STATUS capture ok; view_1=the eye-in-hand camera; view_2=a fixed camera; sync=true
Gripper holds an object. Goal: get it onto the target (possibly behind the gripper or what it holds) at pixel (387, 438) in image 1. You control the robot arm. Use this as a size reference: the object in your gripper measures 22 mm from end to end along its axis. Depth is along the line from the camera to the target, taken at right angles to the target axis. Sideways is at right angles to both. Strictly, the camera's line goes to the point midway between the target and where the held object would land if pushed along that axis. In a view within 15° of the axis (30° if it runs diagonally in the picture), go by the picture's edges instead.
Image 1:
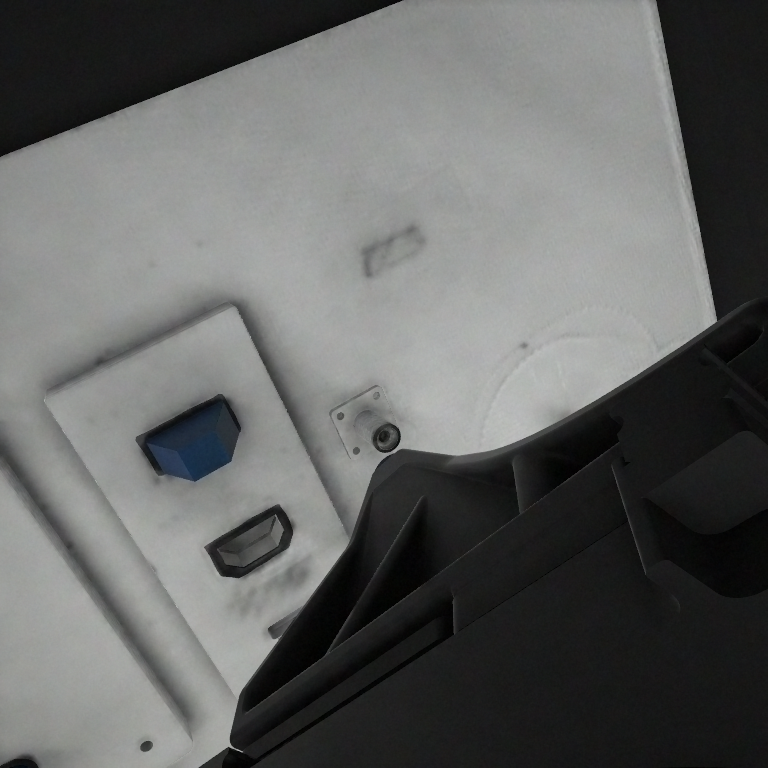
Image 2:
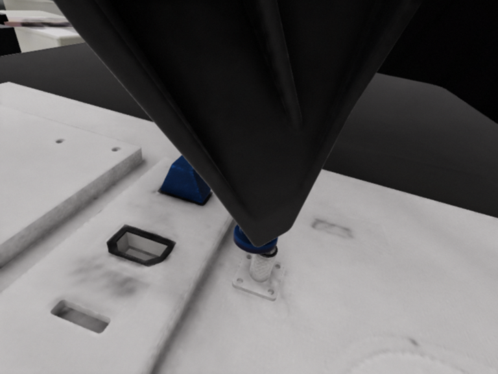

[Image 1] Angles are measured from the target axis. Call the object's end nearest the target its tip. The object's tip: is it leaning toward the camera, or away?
away

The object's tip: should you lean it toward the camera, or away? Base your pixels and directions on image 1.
toward

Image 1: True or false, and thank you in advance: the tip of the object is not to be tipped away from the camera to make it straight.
True

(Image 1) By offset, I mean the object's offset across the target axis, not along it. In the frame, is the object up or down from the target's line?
It's down from the line in the frame.
